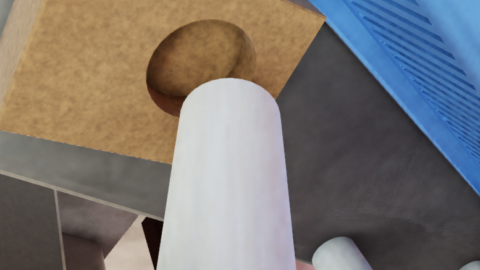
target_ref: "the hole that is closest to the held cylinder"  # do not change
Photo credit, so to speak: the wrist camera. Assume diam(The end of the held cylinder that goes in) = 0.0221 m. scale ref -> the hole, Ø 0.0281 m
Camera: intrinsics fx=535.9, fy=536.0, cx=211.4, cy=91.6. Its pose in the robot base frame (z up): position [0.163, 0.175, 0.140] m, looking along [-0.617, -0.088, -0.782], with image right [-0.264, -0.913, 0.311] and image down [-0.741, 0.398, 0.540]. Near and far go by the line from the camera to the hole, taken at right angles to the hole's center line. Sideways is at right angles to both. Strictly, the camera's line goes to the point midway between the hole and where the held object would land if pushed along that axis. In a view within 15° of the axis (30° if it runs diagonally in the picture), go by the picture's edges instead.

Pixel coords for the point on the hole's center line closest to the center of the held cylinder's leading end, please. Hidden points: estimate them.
[226, 111]
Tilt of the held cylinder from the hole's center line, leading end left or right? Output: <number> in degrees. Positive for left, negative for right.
-19
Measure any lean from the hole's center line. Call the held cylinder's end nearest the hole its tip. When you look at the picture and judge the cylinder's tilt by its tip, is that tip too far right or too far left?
The tip is too far right.
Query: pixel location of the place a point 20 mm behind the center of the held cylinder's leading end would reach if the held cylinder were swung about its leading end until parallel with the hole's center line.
[265, 177]
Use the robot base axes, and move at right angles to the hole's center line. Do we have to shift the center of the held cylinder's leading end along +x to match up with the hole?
Yes
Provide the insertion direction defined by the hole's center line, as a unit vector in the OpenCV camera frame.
[-0.31, -0.54, 0.78]
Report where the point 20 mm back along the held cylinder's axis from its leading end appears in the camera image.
[228, 182]
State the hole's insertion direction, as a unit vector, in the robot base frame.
[0.00, 0.00, -1.00]
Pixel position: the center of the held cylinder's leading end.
[230, 117]
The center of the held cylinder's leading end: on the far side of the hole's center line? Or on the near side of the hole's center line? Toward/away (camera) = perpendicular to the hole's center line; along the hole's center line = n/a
Far side
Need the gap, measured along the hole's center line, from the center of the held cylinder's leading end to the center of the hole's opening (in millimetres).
17
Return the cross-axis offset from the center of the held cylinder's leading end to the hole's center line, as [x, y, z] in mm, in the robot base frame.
[2.0, 0.4, 0.0]
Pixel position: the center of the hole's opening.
[202, 71]
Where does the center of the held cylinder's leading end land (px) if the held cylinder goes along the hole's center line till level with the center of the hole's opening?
[206, 77]
